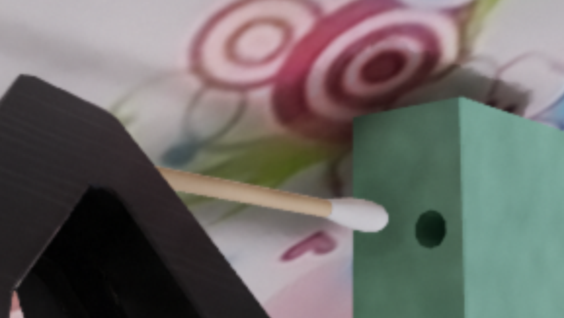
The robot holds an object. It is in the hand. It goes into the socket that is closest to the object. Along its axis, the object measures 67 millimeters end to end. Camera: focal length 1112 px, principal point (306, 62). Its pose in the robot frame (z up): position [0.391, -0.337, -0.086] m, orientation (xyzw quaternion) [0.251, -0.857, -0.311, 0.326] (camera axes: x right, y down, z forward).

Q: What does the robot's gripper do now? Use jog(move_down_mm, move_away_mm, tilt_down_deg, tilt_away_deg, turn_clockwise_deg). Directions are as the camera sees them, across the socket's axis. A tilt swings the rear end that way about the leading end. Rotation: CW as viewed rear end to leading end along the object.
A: jog(0.2, -2.8, 0, 1, 0)

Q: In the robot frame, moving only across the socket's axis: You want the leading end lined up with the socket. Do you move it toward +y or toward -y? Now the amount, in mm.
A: 1.8 mm -y

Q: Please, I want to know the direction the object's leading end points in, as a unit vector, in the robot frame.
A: [-1.00, -0.01, 0.00]

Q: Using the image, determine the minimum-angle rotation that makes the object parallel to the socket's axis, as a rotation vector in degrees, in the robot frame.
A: [0, 0, 1]

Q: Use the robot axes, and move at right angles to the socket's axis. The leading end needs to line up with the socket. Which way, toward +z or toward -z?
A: +z

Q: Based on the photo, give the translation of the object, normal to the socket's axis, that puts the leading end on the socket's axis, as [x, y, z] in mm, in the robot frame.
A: [0.0, -1.8, 2.2]

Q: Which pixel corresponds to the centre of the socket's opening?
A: (430, 229)

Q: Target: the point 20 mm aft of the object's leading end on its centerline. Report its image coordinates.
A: (282, 199)

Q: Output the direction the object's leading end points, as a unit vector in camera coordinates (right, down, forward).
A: [0.66, 0.22, 0.72]

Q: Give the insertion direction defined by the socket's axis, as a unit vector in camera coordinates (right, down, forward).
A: [0.67, 0.21, 0.71]

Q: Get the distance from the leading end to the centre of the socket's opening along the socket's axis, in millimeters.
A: 6.7

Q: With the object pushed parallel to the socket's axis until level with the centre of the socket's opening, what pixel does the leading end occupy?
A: (414, 225)
